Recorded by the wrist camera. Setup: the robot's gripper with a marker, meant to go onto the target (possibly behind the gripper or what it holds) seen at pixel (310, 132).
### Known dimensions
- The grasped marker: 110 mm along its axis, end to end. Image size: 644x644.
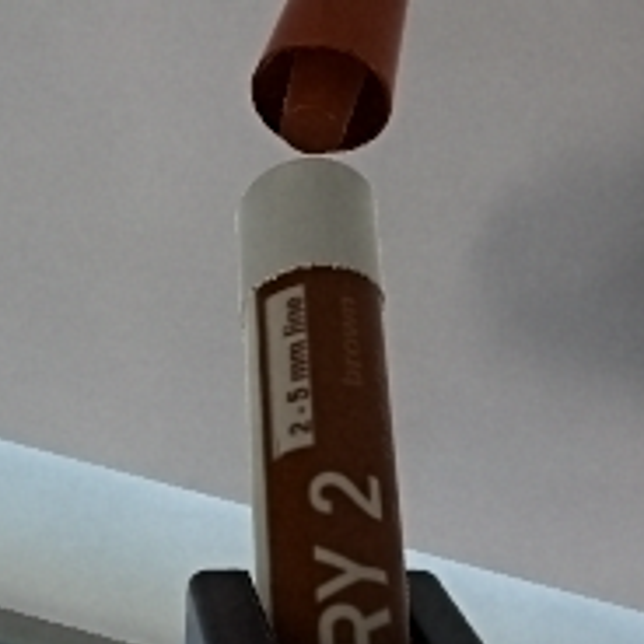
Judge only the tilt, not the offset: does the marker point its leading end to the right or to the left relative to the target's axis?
left

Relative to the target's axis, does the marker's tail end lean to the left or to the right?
right

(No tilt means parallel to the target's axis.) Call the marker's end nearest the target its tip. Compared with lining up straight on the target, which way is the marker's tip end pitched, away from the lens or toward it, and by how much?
Away from the lens, 3°

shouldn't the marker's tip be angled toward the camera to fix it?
yes

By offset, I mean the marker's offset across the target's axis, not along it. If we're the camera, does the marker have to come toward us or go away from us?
toward us

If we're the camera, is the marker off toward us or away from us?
away from us

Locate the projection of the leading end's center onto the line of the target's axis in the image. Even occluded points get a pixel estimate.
(292, 195)

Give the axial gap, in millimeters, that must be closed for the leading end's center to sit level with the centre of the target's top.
10.5 mm

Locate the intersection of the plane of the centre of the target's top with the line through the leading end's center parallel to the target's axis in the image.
(322, 141)

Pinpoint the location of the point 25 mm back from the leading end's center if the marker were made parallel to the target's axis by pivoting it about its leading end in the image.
(258, 365)

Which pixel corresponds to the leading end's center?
(304, 204)

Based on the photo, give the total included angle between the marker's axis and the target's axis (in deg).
16 degrees
